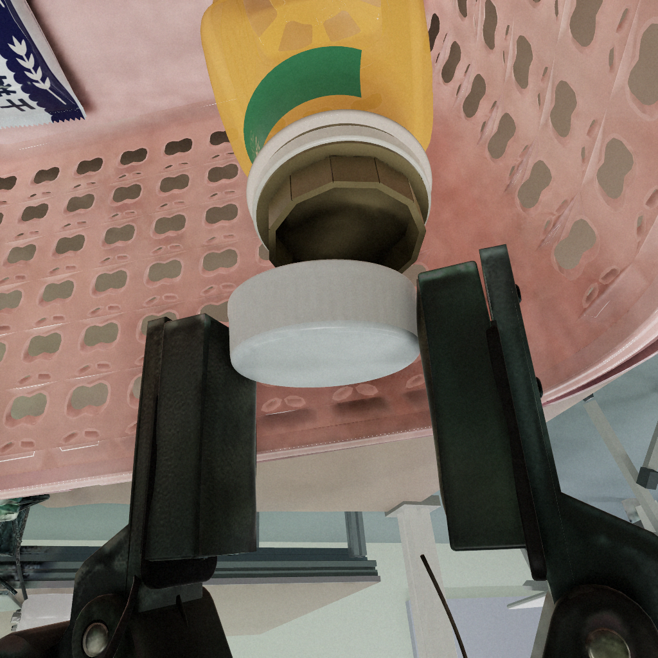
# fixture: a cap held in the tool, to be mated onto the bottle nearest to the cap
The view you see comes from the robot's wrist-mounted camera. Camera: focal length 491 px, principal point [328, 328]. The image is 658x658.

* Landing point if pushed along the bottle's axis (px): [319, 269]
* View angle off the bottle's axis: 45°
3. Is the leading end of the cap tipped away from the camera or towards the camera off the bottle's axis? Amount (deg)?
14° towards
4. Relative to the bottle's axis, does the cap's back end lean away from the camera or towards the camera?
Away
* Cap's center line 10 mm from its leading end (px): [325, 350]
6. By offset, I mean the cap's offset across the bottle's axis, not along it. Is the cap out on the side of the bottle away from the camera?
Yes
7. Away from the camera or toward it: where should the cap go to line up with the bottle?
Toward it
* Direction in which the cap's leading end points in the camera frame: [-0.07, -0.93, 0.37]
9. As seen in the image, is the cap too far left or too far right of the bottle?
Too far left
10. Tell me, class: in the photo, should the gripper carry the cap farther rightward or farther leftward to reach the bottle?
It should carry it farther rightward.
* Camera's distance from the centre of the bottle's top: 10.5 cm
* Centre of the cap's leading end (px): [322, 305]
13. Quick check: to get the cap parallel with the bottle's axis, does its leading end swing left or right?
Left
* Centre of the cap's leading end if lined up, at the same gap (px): [351, 281]
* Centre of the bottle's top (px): [346, 245]
